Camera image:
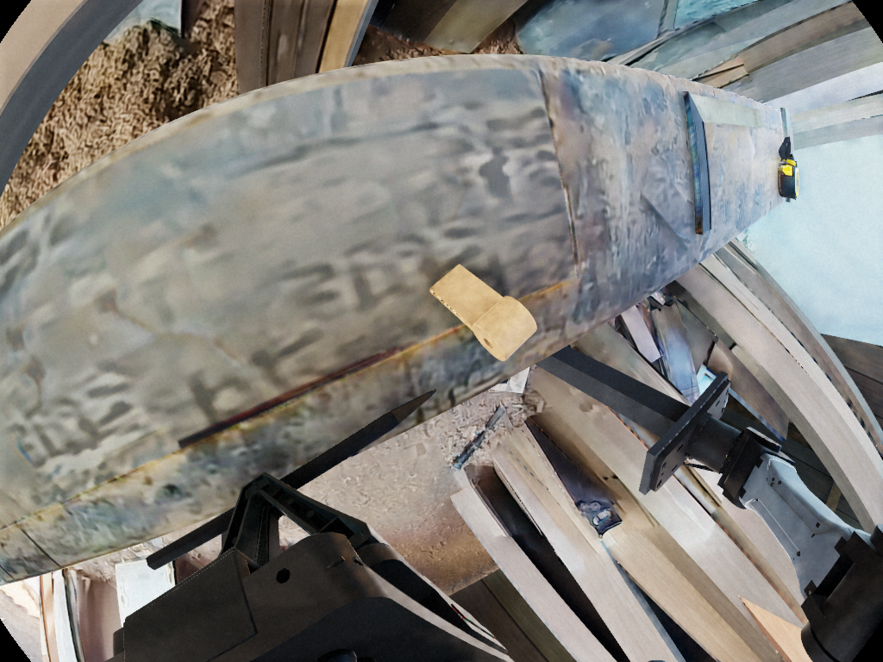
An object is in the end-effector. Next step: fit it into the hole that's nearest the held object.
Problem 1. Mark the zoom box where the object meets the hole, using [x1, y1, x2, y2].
[350, 310, 520, 480]
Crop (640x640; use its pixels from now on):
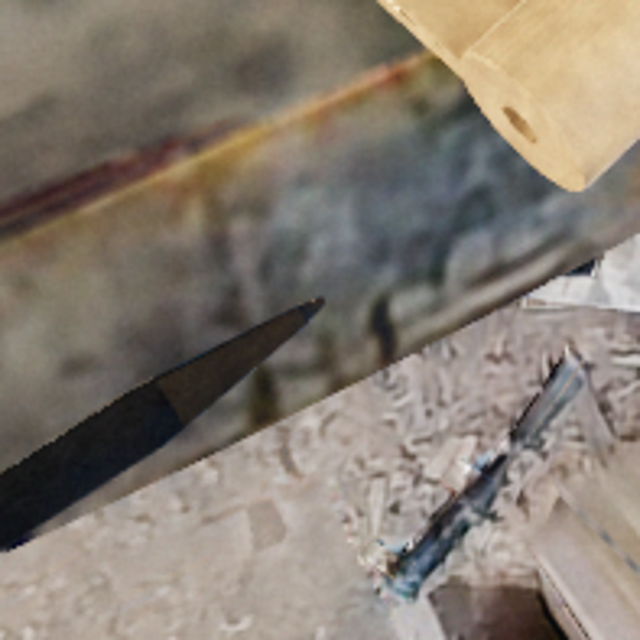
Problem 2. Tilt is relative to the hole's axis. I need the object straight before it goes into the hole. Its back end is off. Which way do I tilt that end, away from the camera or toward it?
Away from the camera.
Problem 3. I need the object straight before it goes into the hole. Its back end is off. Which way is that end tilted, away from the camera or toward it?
Toward the camera.
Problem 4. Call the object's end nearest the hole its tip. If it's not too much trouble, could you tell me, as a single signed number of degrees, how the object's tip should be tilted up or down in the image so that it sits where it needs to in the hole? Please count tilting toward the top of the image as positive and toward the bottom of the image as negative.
+8°
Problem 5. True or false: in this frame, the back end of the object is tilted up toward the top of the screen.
True
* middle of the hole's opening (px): (520, 125)
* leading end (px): (323, 300)
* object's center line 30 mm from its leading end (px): (88, 454)
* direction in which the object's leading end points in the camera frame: [0.81, -0.51, 0.29]
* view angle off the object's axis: 79°
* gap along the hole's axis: 29 mm
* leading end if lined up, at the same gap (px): (325, 302)
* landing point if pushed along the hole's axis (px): (518, 122)
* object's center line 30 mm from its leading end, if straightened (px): (115, 483)
